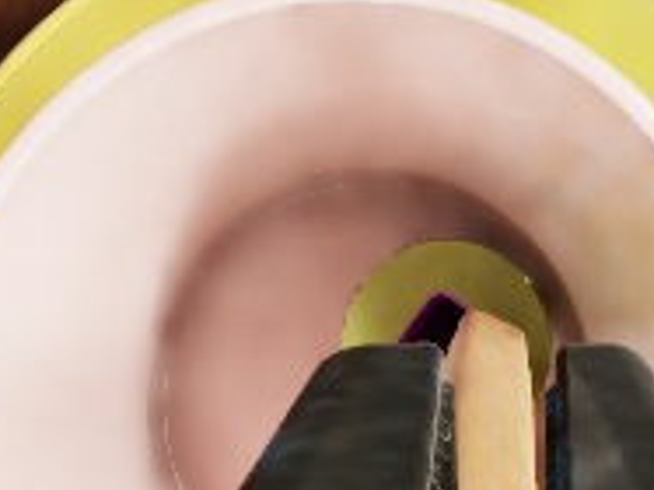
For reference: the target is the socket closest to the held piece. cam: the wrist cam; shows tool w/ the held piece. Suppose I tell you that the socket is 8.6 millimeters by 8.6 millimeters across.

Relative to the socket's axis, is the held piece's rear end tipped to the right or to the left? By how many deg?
0°

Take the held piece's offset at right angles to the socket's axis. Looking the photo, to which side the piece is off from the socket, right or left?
Right

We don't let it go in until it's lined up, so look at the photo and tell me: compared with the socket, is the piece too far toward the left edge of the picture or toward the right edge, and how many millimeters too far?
Toward the right edge, 4.1 mm

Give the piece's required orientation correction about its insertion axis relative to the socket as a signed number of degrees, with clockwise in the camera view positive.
14°

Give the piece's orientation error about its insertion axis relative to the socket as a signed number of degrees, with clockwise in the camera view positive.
-14°

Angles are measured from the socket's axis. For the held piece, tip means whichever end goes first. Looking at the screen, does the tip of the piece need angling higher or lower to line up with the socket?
Lower

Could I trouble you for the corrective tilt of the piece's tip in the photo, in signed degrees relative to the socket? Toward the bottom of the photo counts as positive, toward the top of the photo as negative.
+4°
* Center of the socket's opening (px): x=445, y=347
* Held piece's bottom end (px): x=484, y=350
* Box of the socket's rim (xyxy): [387, 287, 503, 407]
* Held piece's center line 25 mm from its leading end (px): x=483, y=367
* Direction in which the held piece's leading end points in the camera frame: [0.00, 0.22, 0.98]

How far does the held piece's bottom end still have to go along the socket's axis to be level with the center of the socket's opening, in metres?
Unclear when looking along the axis: probably 0.0000 to 0.0160 m. A look from the side would settle it.
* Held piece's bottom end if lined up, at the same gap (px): x=445, y=346
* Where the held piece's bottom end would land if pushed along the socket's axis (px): x=484, y=350
